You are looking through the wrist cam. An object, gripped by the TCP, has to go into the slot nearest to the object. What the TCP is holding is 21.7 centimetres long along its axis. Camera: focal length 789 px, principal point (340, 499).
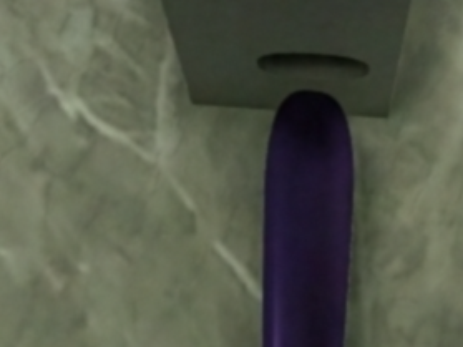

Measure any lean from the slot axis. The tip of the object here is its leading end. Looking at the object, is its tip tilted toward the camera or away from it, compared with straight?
away

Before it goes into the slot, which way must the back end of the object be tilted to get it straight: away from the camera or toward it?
The back end must be tilted 2° away from the camera.

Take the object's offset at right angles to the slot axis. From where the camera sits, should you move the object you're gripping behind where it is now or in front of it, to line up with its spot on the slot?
Behind

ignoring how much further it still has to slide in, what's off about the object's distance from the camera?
it's too close
